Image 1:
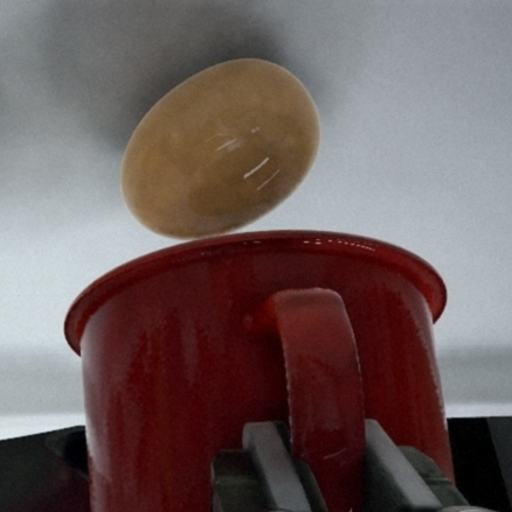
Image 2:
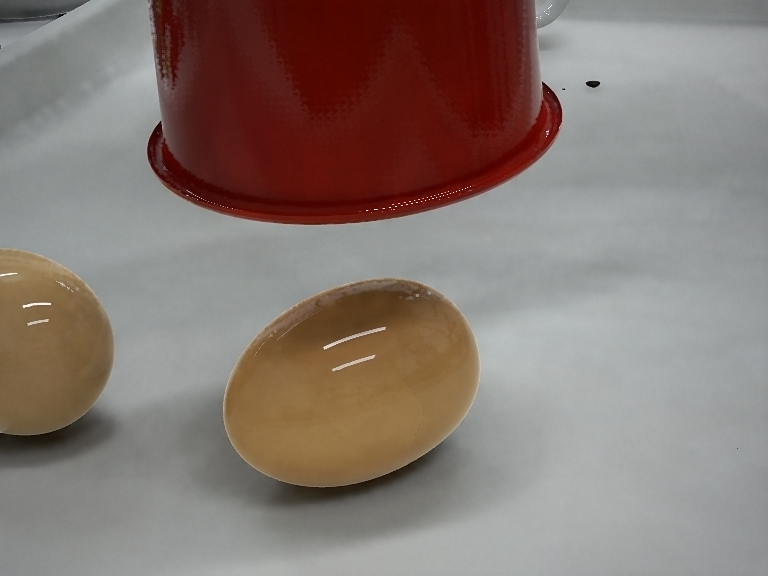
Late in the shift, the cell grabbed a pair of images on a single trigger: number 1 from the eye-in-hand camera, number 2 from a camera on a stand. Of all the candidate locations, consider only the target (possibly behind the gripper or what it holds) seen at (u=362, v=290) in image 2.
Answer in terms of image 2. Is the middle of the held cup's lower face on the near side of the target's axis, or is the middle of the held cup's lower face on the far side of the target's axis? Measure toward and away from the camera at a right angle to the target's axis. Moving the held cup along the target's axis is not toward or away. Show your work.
Image 2: leading end at (354, 138), target at (362, 290)
Image 1: leading end at (246, 313), target at (233, 211)
Let g be the gap along the axis, d the offset away from image 2's camera, and s the offset to the right in image 2
s ≈ -0.2 mm
In image 2 it looks 34.0 mm out along the axis: 0.93 g + 0.37 d = 34.0
In image 1 it looks 25.6 mm out along the axis: 0.8 g - 0.59 d - 0.03 s = 25.6
Solving: g = 35.0 mm, d = 4.0 mm
=> Far side
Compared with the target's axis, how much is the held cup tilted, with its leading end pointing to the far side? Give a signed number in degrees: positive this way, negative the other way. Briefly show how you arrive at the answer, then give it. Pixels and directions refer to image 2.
If it were straight, the held cup would be seen about 73° from end-on
It's seen about 66° from end-on
Its tail end leans 73 - 66 = 7° to the near side, so its leading end points to the far side
=> 7
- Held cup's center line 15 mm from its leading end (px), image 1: (252, 369)
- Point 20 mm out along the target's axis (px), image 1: (242, 272)
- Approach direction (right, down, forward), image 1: [-0.03, -0.87, 0.50]
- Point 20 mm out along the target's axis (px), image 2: (358, 207)
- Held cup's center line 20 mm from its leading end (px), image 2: (346, 54)
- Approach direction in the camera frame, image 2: [0.04, 0.93, 0.37]
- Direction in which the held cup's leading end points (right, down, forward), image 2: [0.08, 0.87, 0.48]
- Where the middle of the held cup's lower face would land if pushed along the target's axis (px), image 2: (360, 283)
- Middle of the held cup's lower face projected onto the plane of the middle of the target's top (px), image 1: (230, 202)
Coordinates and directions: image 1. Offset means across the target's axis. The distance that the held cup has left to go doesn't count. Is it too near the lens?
Yes
